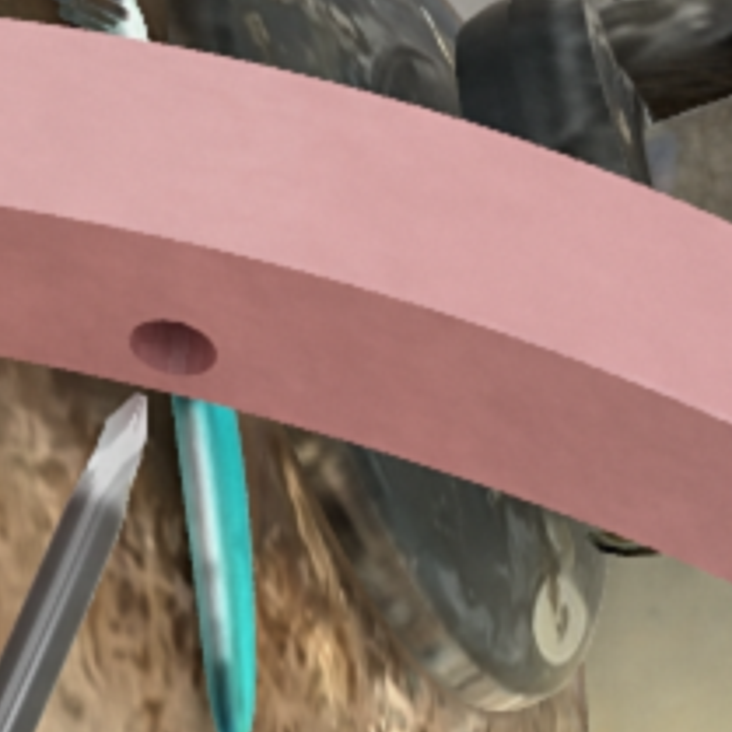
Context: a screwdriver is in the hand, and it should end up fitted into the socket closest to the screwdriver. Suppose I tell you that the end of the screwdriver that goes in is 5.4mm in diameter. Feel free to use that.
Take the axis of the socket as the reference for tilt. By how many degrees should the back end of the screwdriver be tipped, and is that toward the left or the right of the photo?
10°, toward the right.
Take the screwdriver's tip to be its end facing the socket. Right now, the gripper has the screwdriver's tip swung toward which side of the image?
Right
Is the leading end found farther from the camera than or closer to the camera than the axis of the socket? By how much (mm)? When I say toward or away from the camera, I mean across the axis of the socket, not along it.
Closer, 4 mm
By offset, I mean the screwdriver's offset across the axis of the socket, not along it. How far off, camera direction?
4 mm too close to the camera.
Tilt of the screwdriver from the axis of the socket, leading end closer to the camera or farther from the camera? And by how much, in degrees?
0°
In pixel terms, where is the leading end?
[141, 397]
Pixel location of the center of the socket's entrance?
[173, 348]
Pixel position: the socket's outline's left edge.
[128, 338]
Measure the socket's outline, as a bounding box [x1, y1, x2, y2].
[128, 320, 217, 375]
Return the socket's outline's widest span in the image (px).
91 px
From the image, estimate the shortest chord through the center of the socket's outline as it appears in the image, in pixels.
53 px
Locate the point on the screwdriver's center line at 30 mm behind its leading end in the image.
[31, 662]
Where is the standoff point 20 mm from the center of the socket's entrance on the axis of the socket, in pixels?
[145, 513]
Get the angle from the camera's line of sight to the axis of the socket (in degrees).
52°
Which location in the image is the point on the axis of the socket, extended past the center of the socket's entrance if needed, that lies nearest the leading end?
[160, 426]
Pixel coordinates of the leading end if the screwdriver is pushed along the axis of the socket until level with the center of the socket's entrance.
[154, 318]
